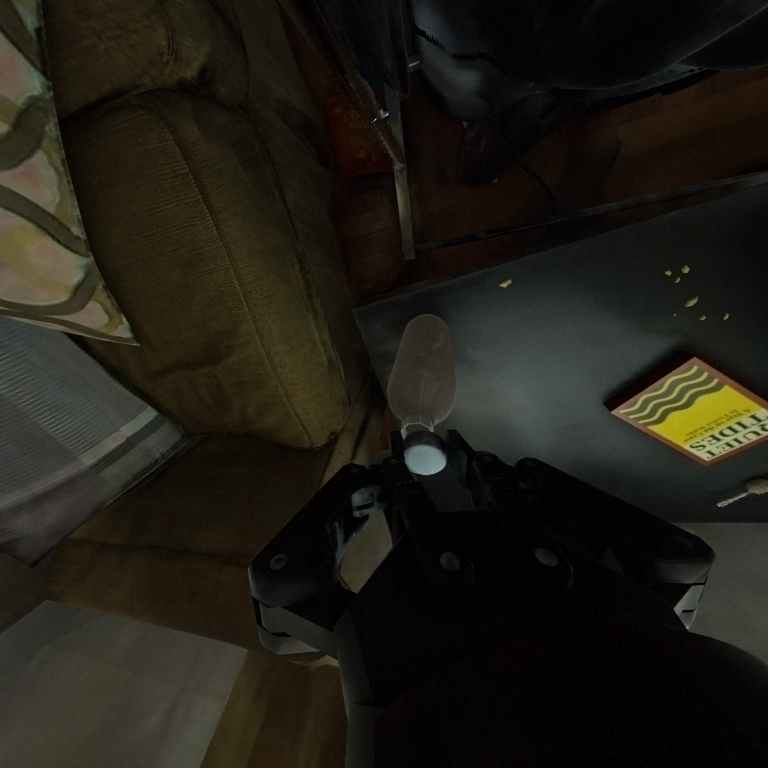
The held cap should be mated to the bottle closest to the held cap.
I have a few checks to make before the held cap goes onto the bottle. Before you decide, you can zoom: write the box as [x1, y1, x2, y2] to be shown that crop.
[360, 380, 460, 480]
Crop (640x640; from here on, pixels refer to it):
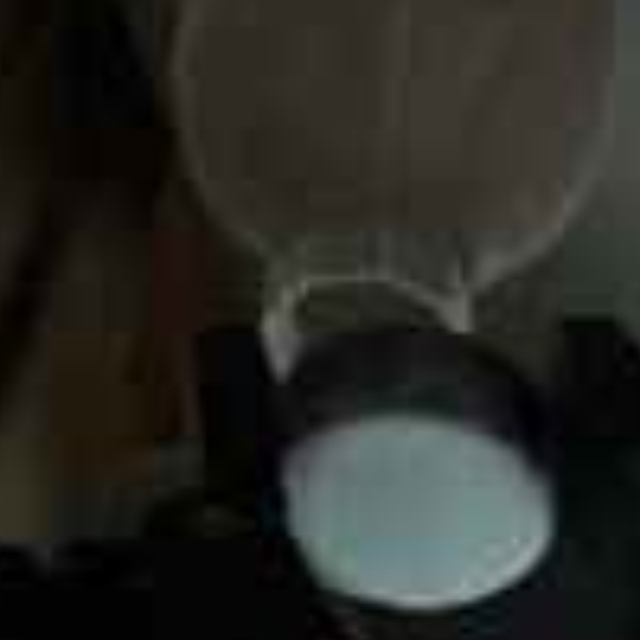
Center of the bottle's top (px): [365, 347]
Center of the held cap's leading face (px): [408, 424]
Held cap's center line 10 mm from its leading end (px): [406, 493]
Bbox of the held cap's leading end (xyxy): [272, 318, 550, 520]
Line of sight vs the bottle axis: 44.9°
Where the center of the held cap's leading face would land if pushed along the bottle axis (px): [412, 348]
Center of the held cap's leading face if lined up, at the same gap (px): [359, 422]
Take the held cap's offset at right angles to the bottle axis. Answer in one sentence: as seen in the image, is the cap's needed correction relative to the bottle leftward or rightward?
Its needed correction is leftward.
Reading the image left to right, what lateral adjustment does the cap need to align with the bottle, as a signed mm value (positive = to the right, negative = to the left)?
-5.4 mm
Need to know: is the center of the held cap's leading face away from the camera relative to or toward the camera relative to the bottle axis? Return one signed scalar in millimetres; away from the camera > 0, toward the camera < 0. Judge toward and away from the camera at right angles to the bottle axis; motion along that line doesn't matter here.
-0.6
